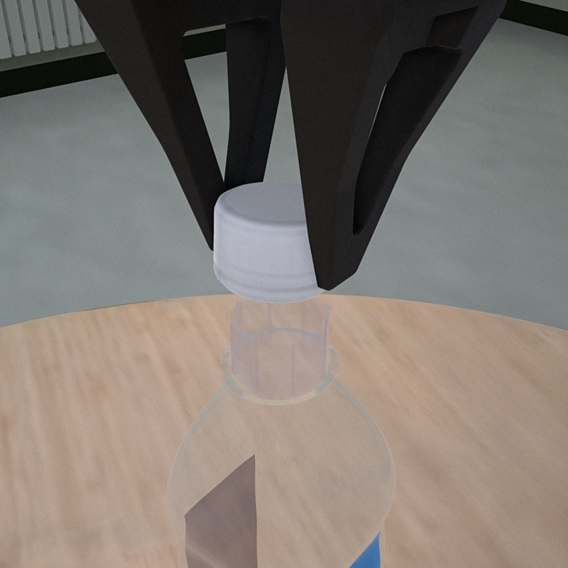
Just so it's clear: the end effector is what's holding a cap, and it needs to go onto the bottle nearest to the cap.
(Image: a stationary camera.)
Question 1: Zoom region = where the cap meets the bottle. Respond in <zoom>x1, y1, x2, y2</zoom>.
<zoom>180, 160, 380, 360</zoom>
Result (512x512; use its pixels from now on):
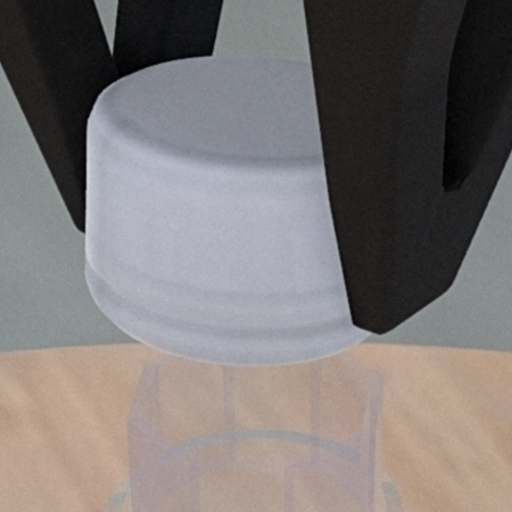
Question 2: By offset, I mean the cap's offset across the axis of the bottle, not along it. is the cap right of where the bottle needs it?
no
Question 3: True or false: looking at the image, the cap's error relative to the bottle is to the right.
False
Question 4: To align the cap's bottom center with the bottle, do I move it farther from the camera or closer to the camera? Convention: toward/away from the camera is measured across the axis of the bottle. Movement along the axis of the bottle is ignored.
closer
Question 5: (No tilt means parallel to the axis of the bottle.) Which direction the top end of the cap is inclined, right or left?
It is inclined to the right.
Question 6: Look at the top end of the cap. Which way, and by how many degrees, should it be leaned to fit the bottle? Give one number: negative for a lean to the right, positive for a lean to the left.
+4°
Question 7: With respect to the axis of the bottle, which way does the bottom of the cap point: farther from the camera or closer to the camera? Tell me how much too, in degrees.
closer, 5°
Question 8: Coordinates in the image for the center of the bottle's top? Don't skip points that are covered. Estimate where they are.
[256, 398]
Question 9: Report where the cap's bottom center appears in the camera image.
[241, 300]
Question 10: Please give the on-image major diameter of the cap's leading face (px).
302 px
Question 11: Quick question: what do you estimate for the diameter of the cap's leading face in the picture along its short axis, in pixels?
135 px
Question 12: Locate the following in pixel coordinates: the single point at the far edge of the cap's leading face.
[239, 237]
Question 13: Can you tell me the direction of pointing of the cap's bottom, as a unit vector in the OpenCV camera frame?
[-0.06, 0.89, 0.45]
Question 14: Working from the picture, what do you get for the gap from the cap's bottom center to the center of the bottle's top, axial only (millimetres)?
8 mm
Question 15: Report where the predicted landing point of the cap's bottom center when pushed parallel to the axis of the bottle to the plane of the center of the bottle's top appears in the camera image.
[242, 361]
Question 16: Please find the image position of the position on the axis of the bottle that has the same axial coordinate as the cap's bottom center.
[255, 336]
